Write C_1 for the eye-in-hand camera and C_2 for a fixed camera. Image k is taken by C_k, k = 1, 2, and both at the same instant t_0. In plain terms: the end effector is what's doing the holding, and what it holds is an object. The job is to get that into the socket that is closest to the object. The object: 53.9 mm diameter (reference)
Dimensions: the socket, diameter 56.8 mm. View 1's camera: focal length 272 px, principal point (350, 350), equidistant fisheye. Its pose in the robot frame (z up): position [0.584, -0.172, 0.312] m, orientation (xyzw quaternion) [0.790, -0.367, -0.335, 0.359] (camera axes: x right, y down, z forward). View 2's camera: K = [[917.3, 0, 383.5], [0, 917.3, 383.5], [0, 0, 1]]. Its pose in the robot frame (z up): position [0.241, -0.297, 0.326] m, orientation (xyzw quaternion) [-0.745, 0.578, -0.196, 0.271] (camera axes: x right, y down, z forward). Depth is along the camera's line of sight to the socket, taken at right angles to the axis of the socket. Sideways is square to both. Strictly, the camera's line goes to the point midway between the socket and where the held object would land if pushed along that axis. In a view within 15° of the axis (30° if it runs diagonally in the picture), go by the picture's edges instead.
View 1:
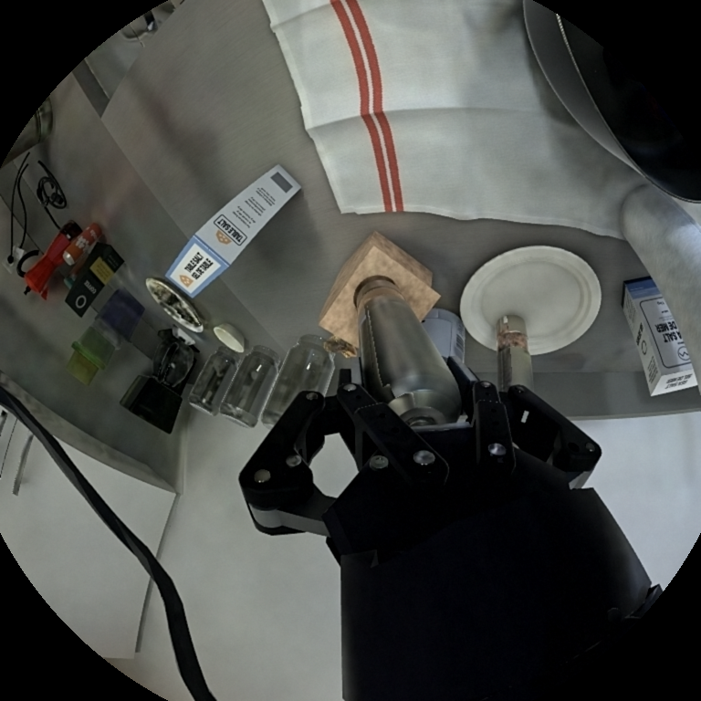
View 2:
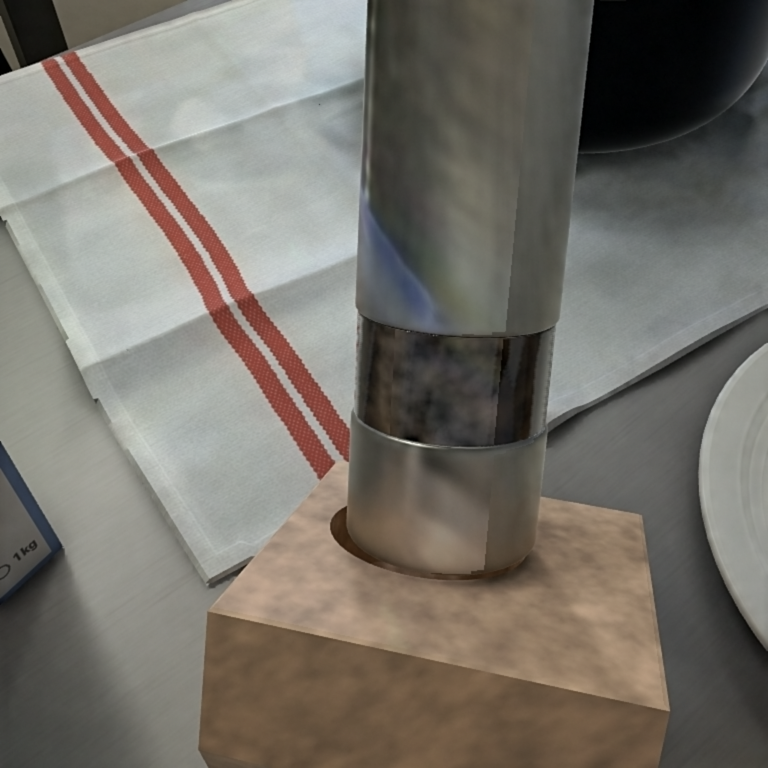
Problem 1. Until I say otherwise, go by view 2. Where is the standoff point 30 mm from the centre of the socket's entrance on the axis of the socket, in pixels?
(440, 435)
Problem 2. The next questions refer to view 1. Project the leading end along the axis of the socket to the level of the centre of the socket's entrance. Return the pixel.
(379, 301)
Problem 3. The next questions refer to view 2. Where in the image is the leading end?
(440, 531)
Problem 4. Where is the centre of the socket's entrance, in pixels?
(427, 533)
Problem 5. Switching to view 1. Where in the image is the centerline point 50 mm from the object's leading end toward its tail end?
(384, 316)
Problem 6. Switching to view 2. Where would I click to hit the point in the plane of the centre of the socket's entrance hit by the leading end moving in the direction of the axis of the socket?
(439, 538)
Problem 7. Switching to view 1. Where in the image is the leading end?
(379, 302)
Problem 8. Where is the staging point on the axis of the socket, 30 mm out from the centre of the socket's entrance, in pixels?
(382, 306)
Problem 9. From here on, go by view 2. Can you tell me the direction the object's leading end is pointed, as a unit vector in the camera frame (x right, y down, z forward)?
[-0.05, 0.95, 0.30]
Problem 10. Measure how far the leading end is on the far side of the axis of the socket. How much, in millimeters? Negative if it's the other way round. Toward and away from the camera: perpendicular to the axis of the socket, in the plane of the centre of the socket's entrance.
-2
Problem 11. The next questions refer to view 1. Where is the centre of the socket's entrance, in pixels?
(377, 299)
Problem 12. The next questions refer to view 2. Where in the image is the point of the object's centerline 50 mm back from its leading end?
(452, 363)
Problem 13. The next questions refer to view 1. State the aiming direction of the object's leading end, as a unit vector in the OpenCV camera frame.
[0.00, -0.45, 0.89]
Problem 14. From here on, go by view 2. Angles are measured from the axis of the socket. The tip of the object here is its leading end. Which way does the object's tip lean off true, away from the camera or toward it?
Away
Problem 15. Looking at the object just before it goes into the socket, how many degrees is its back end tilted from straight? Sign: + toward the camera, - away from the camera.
+3°
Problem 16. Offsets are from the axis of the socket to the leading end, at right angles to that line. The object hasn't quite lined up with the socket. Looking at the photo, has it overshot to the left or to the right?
It has overshot to the right.
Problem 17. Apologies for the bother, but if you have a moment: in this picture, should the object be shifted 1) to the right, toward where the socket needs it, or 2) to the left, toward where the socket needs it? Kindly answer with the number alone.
2
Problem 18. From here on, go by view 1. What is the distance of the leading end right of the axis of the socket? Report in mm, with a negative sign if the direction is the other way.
0
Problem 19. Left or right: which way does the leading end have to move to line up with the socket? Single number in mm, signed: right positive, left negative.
0
